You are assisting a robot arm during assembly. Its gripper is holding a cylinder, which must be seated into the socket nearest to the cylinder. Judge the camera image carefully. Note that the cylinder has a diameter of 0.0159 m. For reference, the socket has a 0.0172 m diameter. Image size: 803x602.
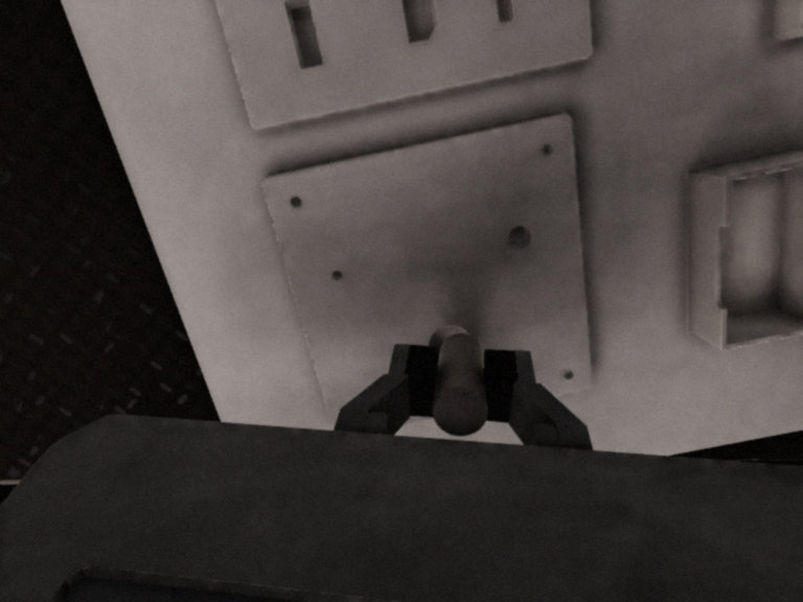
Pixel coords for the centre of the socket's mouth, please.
(450,345)
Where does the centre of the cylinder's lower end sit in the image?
(460,352)
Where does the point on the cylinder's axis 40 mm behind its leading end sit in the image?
(460,398)
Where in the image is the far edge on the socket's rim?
(457,364)
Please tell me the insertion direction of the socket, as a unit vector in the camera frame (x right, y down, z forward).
[-0.04, -0.32, 0.95]
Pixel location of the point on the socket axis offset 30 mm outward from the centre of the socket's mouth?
(462,382)
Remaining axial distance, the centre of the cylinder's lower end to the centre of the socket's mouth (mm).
5.5 mm
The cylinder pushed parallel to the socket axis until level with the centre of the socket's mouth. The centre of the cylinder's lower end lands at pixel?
(458,346)
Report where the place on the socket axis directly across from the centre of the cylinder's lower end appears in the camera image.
(452,351)
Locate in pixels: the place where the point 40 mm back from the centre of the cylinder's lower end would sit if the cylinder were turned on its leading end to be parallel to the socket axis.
(480,407)
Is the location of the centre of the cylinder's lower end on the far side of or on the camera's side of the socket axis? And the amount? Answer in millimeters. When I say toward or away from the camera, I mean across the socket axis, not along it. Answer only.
far side, 1.5 mm
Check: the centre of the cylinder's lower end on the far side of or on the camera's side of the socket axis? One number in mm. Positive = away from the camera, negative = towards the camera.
1.5
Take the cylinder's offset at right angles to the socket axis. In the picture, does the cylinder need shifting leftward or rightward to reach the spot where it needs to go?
It needs shifting leftward.
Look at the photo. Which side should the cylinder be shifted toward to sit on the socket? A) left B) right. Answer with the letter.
A
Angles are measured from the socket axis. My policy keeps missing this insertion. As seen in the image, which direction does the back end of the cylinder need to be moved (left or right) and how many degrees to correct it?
Right, 7.3 degrees
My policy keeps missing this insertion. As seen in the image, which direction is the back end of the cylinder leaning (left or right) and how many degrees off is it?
Left, 7.3 degrees
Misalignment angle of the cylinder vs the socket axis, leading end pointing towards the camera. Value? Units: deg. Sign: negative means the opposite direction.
-7.4
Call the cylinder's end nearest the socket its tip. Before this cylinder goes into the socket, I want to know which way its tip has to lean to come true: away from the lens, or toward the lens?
Toward the lens
